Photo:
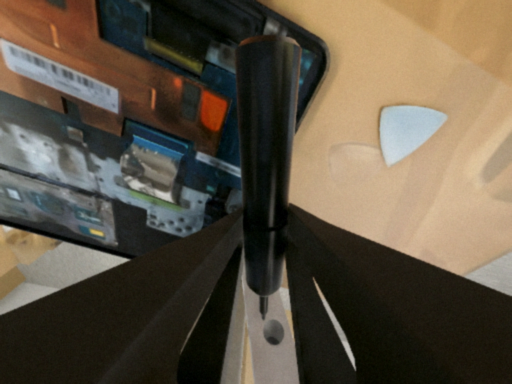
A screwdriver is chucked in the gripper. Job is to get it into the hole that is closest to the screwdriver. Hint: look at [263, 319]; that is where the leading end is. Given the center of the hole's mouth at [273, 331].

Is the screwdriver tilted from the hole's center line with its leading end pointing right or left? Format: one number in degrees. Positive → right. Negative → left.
1

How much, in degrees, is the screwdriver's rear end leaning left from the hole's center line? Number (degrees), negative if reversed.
1

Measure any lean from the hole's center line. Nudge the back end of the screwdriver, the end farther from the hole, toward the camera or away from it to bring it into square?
Toward the camera
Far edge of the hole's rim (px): [274, 319]
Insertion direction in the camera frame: [0.01, 0.84, 0.54]
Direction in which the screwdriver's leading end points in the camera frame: [0.01, 0.90, 0.44]
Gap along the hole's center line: 0.017 m
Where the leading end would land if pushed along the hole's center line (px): [263, 331]
